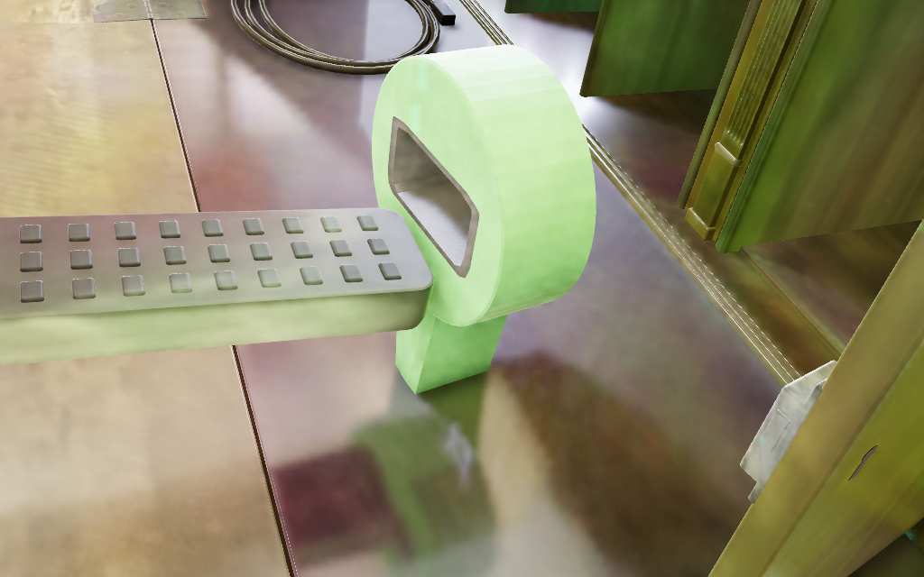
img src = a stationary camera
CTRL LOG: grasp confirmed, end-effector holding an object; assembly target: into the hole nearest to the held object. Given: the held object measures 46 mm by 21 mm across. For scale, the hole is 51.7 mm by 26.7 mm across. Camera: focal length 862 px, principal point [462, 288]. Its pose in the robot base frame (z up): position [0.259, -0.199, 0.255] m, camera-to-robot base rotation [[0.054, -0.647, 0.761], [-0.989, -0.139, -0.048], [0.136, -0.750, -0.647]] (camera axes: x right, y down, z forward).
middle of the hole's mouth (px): [428, 195]
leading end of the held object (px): [414, 266]
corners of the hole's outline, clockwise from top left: [398, 121], [473, 206], [461, 273], [391, 186]
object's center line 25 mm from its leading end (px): [345, 270]
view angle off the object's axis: 69°
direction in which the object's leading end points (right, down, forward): [0.91, -0.06, 0.41]
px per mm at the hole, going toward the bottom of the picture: 3.0
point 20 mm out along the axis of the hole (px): [374, 206]
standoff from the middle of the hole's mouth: 4.7 mm
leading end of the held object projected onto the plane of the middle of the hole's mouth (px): [426, 263]
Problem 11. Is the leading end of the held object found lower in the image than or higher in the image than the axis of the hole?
lower
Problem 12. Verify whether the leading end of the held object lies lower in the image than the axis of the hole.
yes
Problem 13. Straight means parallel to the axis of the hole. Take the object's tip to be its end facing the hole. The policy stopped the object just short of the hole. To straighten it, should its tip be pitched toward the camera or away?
Its tip should be pitched away from the camera.
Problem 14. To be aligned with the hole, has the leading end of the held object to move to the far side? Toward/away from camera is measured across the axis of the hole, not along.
no
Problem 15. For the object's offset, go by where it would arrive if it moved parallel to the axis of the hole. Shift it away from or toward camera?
Toward
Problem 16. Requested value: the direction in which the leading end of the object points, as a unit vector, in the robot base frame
[0.40, -0.91, -0.10]
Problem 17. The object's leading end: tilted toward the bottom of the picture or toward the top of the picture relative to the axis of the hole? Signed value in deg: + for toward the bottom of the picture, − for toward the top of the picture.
10
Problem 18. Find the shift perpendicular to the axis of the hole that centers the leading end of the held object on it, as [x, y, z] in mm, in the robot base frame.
[3.6, 2.3, 26.0]
